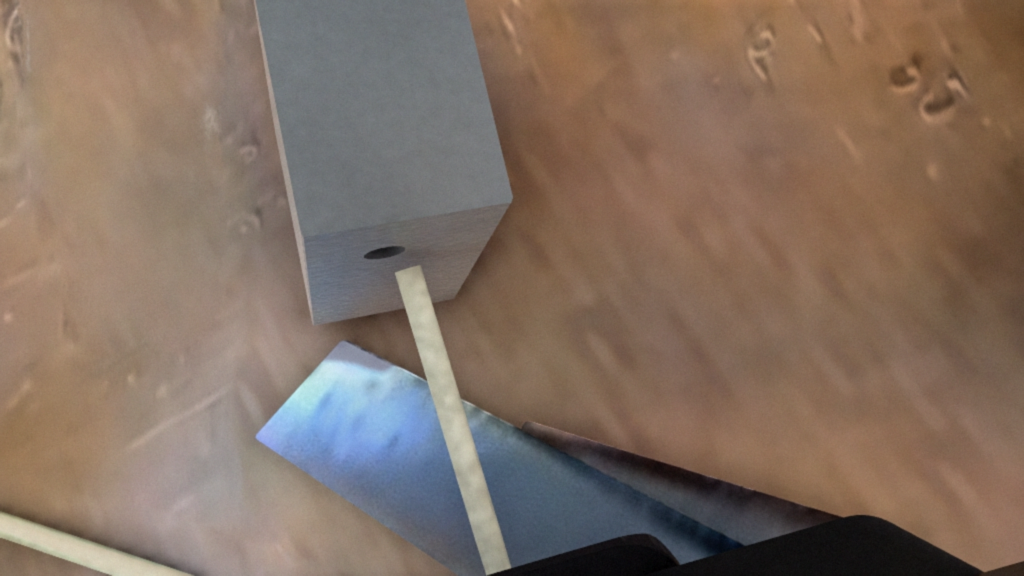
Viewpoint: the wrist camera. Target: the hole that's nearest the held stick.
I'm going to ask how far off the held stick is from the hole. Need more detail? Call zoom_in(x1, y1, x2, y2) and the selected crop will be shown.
zoom_in(320, 220, 510, 410)
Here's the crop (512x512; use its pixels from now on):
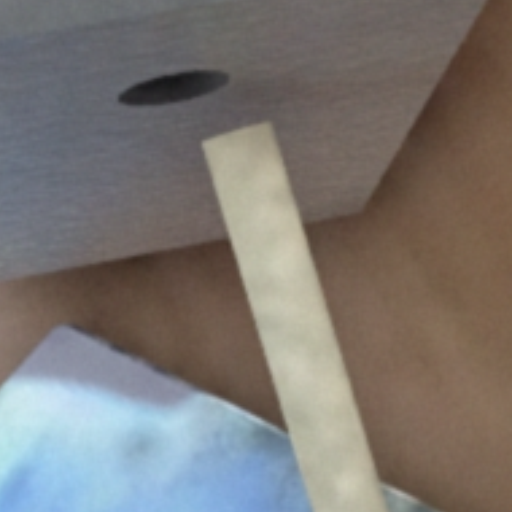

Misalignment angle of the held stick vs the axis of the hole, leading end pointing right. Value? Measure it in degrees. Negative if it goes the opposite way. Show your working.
Leading end at (236, 132)
20 mm back along its center line: (323, 421)
If it were straight, that would be at (300, 426)
The difference has a component of 25.2 px right
At about 15.37 px/mm, that's 25.2 / 15.37 = 1.6 mm
Its back end leans asin(1.6 / 20) = 5° that way, so its leading end points left
Answer: -5

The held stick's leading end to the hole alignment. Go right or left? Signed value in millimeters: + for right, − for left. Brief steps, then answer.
Leading end at (236, 132), hole at (174, 88)
Gap along the axis ≈ 2.4 mm
Pushed straight in, it lands at (228, 97)
Its miss has a component of 51.1 px right
Scale that way ≈ 15.44 px/mm
Offset = 51.1 / 15.44 = 3.3 mm
Answer: -3.3

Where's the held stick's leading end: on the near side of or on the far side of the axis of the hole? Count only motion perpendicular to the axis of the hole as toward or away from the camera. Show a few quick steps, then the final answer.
Leading end at (236, 132), hole at (174, 88)
Gap along the axis ≈ 2.4 mm
Pushed straight in, it lands at (228, 97)
Its miss has a component of 19.6 px to the far side
Scale that way ≈ 3.79 px/mm
Offset = 19.6 / 3.79 = 5.2 mm
Answer: Far side

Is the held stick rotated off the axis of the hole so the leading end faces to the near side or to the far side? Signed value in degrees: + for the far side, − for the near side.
-10
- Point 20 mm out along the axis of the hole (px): (239, 392)
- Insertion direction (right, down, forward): [-0.23, -0.96, 0.18]
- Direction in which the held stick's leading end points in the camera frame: [-0.29, -0.96, 0.00]
